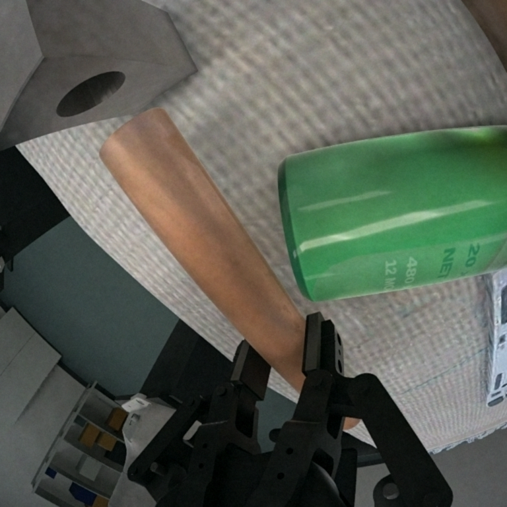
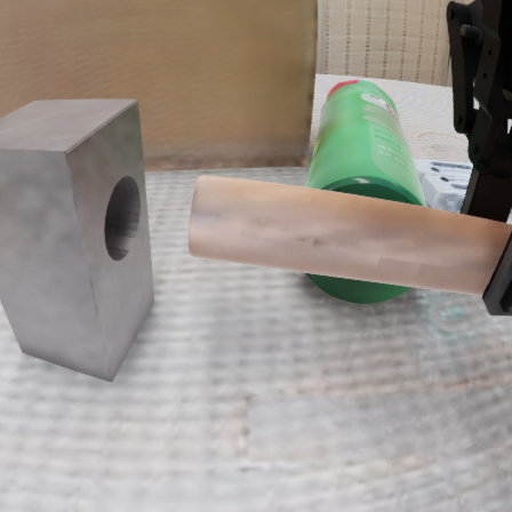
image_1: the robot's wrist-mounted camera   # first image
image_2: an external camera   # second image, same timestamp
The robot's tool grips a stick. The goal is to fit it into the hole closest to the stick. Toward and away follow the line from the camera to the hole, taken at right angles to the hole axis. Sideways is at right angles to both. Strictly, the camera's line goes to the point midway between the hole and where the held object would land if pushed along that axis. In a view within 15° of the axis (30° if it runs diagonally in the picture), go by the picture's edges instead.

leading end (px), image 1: [129, 130]
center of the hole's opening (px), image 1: [90, 94]
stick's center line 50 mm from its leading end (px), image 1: [204, 234]
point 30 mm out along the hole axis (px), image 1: [121, 157]
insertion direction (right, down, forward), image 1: [-0.40, -0.81, -0.42]
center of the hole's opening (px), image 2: [124, 218]
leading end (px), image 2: [194, 215]
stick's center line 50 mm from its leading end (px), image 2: [332, 233]
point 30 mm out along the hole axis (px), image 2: [207, 230]
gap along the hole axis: 23 mm
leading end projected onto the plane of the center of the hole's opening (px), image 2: [133, 207]
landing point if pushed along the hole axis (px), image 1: [106, 80]
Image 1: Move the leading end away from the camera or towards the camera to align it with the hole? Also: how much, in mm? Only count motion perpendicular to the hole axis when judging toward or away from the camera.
away, 5 mm
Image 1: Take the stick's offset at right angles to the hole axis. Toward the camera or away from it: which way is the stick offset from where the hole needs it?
Toward
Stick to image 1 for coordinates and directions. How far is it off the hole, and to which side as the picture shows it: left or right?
7 mm to the right
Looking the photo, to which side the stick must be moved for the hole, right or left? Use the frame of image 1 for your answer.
Left
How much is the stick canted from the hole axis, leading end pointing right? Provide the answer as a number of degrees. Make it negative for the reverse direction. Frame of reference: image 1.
-6.8
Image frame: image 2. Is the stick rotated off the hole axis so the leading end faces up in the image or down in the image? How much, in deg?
down, 0.8°
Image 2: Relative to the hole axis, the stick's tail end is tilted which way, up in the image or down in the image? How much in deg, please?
up, 0.8°
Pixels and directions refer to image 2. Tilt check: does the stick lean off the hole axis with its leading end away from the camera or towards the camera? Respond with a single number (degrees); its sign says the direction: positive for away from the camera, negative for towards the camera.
-7.0
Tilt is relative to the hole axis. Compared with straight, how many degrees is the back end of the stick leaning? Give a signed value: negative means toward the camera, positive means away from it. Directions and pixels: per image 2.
+7.0°
